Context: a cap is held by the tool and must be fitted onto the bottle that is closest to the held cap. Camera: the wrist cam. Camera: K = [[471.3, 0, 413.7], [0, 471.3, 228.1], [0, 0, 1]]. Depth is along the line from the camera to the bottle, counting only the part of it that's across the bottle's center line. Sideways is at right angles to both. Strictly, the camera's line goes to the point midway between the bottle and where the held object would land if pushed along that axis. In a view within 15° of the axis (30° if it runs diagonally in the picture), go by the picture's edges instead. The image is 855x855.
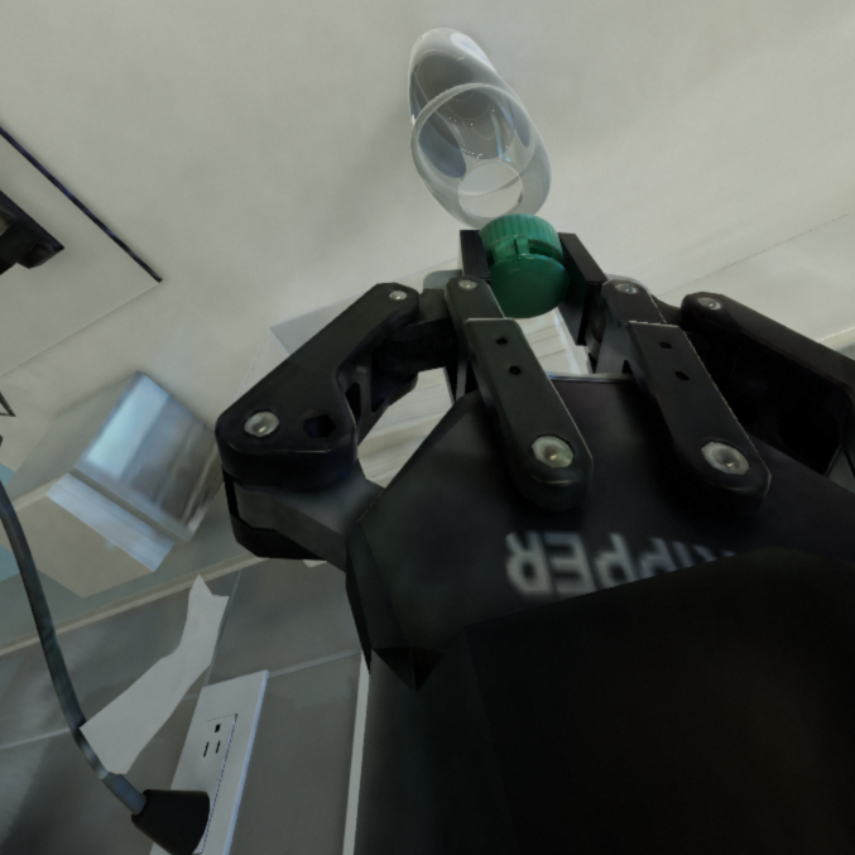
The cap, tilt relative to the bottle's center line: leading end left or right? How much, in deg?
right, 4°

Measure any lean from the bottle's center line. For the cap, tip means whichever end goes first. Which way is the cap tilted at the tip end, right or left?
Right

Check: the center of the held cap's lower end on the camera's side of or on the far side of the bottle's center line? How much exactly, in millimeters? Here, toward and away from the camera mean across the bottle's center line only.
far side, 15.2 mm

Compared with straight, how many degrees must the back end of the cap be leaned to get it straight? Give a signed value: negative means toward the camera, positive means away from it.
-10°

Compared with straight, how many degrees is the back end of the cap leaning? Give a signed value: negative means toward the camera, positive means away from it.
+10°

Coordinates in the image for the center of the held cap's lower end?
(515, 246)

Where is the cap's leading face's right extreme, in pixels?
(558, 236)

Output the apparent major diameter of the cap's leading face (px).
87 px

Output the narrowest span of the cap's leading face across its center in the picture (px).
63 px

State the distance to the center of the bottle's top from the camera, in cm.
17.7 cm

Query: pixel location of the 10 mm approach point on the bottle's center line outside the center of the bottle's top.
(493, 200)

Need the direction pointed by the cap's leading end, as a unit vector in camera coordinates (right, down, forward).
[0.03, -0.63, 0.77]

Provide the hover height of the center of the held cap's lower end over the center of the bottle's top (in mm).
18.9 mm

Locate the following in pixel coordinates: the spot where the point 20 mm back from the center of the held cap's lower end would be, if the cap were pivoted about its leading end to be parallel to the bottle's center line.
(525, 279)

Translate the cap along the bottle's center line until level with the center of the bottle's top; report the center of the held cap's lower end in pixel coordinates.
(507, 221)
